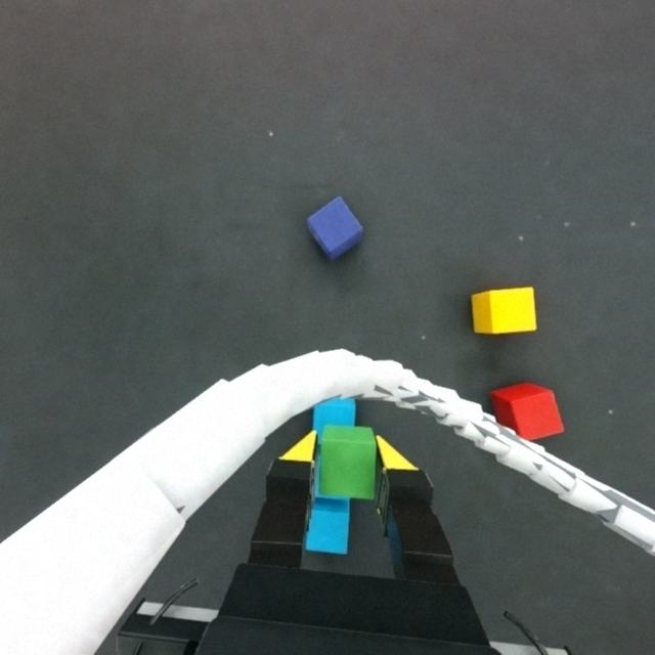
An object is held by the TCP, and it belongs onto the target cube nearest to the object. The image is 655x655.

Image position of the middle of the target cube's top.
(333, 425)
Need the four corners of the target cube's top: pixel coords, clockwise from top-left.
(314, 403), (355, 406), (353, 447), (311, 444)
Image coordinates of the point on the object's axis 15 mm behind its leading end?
(347, 458)
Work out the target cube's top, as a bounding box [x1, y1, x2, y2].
[311, 403, 355, 447]
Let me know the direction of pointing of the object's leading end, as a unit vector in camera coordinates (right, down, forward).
[0.06, 0.06, 1.00]
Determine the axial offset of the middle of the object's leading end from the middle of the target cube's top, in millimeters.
26.8
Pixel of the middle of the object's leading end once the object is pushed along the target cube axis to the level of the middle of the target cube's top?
(346, 434)
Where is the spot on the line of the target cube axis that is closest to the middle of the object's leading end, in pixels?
(331, 439)
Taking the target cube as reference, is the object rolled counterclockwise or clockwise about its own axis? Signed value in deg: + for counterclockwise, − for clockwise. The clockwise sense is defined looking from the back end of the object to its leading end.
1
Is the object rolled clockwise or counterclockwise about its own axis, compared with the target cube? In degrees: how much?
1 degree counterclockwise
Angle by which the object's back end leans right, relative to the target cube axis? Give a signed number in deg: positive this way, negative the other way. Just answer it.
0
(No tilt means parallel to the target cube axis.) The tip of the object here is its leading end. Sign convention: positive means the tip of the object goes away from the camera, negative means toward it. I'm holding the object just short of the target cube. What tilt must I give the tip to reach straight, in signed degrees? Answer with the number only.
-4
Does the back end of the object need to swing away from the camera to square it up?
Yes
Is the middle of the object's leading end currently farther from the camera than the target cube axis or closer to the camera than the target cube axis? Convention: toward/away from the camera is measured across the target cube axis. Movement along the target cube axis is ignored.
Farther
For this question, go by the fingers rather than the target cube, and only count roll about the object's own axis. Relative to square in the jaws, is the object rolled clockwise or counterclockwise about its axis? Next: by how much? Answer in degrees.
1 degree counterclockwise
